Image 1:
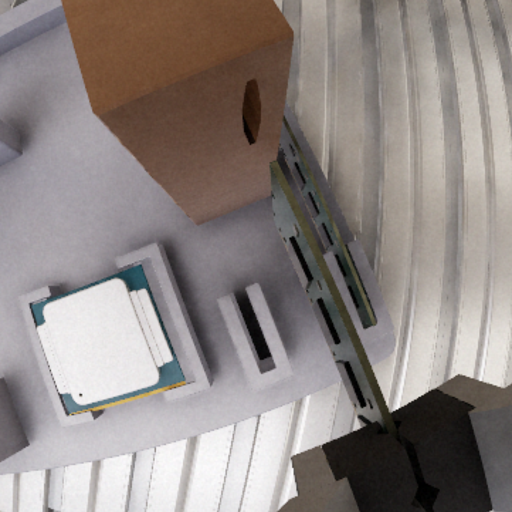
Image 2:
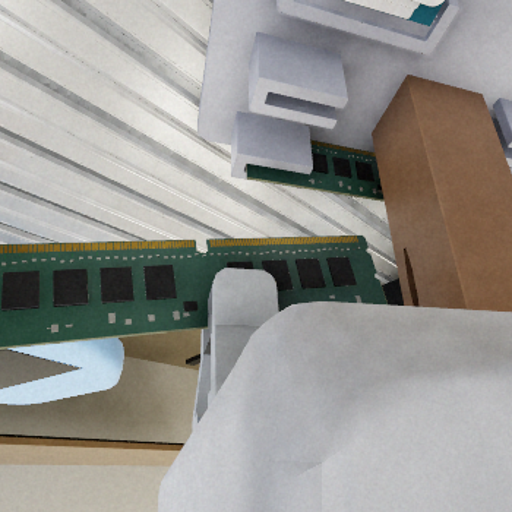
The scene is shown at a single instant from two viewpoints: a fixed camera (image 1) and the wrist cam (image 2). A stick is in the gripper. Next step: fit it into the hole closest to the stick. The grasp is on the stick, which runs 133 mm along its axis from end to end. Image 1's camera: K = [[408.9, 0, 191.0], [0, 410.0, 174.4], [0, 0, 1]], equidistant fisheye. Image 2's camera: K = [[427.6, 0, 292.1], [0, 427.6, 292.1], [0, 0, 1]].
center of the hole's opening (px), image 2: [411, 283]
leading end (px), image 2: [375, 271]
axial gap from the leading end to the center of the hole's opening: 15.9 mm
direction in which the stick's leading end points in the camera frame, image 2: [0.93, -0.07, 0.36]
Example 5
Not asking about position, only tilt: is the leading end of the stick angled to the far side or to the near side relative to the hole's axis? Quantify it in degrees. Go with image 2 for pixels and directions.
4.8° to the far side
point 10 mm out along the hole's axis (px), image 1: [272, 161]
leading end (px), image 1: [274, 195]
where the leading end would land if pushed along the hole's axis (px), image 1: [243, 126]
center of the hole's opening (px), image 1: [251, 117]
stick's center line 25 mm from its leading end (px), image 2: [313, 275]
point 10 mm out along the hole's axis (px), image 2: [388, 281]
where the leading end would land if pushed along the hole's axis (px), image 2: [413, 275]
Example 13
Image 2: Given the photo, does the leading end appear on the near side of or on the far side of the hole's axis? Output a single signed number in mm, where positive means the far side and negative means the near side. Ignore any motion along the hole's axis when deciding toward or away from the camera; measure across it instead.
-0.4
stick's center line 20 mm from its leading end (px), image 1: [317, 288]
